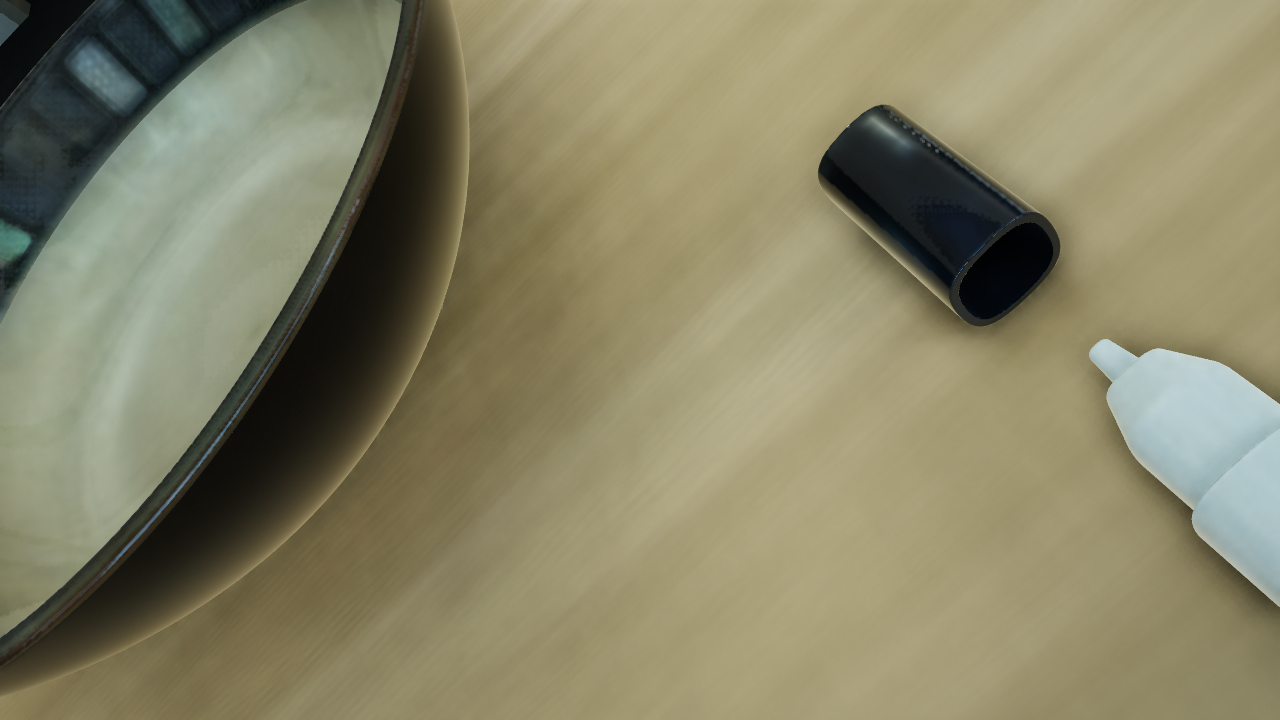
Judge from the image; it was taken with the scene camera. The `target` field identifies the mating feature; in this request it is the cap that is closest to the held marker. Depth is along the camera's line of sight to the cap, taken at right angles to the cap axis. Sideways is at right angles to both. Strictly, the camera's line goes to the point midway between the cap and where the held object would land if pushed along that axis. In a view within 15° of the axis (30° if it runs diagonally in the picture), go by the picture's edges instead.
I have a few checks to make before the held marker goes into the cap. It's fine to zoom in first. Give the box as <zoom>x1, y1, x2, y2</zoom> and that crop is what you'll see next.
<zoom>790, 120, 1280, 610</zoom>
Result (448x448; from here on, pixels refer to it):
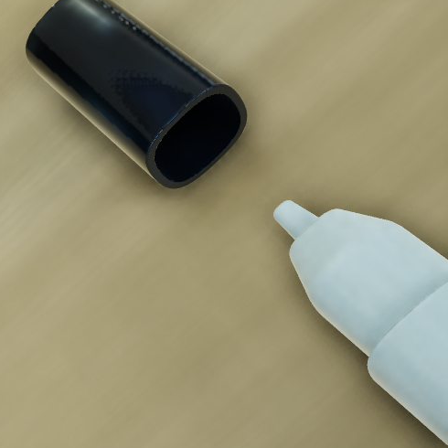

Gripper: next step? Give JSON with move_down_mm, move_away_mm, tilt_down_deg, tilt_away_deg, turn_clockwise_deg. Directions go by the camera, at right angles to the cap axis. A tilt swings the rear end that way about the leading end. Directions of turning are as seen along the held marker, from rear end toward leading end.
{"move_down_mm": -0.1, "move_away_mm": 1.5, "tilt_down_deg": 1, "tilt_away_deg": 1, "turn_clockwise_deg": 0}

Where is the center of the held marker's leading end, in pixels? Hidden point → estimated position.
[279, 207]

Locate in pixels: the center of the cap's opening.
[198, 139]

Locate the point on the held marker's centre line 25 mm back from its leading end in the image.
[429, 326]

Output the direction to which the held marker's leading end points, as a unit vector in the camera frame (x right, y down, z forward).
[-0.41, -0.60, 0.69]

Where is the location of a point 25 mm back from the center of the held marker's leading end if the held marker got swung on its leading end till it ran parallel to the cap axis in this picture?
[428, 328]

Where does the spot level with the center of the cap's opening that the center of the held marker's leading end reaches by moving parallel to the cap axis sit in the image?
[193, 136]
